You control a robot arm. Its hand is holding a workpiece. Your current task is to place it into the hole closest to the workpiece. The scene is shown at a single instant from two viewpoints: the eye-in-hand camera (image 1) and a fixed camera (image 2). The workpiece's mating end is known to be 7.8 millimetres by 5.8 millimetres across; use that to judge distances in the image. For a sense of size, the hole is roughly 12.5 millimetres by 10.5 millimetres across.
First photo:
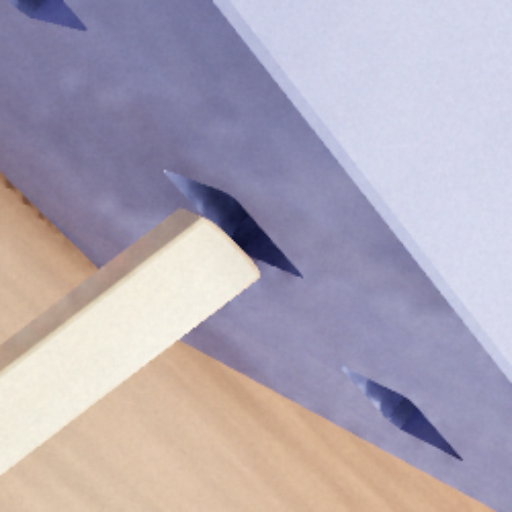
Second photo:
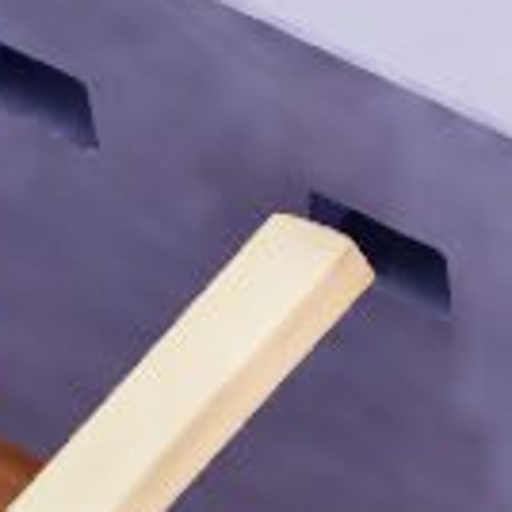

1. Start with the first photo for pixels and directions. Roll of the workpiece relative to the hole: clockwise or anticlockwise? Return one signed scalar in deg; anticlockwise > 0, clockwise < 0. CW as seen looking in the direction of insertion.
13.8
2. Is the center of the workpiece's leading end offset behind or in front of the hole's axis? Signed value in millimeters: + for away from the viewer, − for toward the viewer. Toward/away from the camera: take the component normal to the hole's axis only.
-4.6
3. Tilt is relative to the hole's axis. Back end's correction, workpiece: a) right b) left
a
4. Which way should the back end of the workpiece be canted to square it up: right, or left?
It should be canted right.
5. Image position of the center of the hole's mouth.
(232,223)
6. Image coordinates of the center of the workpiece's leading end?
(229,235)
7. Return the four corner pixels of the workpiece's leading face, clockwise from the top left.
(193,196), (219,206), (265,275), (237,263)
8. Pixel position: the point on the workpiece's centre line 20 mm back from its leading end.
(45,381)
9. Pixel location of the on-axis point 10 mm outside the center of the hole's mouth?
(163,311)
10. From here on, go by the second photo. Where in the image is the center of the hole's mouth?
(380,257)
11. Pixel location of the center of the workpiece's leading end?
(333,237)
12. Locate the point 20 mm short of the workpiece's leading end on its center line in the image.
(161,428)
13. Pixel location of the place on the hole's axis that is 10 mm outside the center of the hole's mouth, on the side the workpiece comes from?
(311,354)
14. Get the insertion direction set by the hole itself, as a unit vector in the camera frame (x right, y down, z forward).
[0.54, -0.75, 0.39]
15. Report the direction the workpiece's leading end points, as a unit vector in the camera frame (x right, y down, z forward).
[0.66, -0.73, 0.20]
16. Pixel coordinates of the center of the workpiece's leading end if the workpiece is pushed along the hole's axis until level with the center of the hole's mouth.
(348,217)
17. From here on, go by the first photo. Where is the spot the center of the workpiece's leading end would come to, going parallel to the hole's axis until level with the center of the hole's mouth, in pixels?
(244,216)
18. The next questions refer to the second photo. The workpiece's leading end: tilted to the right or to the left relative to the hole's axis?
Right
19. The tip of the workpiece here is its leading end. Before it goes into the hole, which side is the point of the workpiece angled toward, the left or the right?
It's angled toward the right.
